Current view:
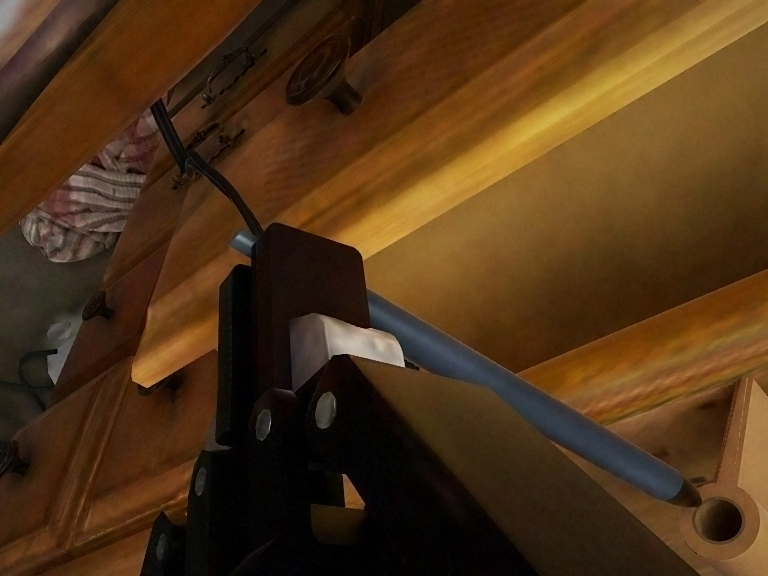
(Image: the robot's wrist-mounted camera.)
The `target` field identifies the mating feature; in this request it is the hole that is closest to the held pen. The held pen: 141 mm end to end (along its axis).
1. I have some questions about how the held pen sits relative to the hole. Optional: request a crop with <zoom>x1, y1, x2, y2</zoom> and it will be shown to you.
<zoom>558, 366, 768, 576</zoom>
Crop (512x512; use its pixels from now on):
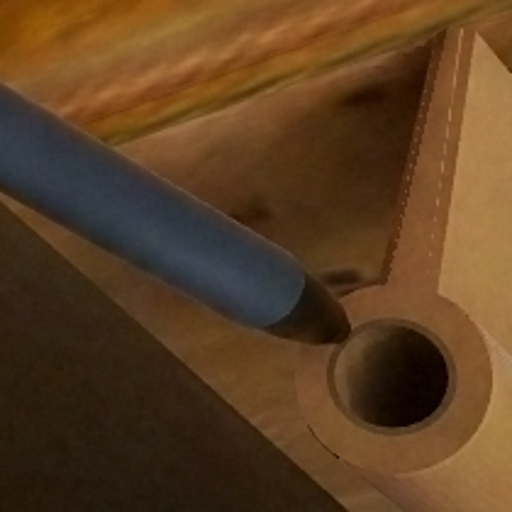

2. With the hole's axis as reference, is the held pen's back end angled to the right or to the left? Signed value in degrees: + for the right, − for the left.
-13

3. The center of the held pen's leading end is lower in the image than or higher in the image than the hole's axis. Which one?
higher

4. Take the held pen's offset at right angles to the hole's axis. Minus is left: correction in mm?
2.7 mm

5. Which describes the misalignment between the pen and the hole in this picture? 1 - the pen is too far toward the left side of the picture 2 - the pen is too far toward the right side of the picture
1

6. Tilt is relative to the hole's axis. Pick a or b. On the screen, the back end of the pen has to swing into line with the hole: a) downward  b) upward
a

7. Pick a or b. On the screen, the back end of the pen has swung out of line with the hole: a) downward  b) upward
b

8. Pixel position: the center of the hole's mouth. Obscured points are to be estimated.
[390, 375]

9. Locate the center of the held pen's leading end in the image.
[340, 331]

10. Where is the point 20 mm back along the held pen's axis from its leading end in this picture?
[215, 259]

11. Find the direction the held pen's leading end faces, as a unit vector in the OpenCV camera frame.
[0.81, 0.48, 0.34]

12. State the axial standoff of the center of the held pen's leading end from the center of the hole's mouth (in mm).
3.1

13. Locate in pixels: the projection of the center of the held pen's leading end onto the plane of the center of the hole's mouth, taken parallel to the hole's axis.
[351, 341]
